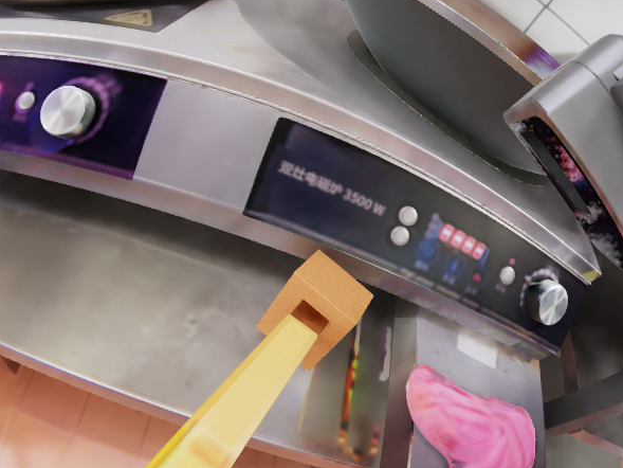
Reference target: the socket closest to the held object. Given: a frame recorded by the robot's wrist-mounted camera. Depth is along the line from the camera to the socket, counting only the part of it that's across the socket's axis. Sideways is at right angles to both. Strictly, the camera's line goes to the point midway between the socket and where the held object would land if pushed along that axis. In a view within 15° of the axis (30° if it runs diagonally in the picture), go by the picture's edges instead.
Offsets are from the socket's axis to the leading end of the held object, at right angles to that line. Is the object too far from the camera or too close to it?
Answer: Too close to the camera, by 1.6 mm.

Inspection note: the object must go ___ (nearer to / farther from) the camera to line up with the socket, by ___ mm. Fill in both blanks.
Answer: Farther from, 1.6 mm

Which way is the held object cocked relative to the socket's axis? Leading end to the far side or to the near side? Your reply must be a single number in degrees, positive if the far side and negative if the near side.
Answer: 4

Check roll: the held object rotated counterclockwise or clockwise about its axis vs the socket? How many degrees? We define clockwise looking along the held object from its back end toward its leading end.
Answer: Counterclockwise, 5°

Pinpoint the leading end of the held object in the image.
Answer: (296, 334)

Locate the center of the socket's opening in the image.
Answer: (308, 320)

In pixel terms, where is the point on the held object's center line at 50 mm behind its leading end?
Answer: (262, 376)

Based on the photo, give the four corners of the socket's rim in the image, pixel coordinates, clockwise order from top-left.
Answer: (302, 298), (332, 323), (314, 342), (286, 318)

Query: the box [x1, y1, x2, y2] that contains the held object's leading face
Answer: [274, 312, 319, 355]

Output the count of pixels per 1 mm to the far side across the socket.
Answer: 1.1

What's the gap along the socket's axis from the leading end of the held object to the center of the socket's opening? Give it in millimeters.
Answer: 20.8 mm

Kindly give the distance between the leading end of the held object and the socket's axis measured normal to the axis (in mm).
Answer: 1.7 mm
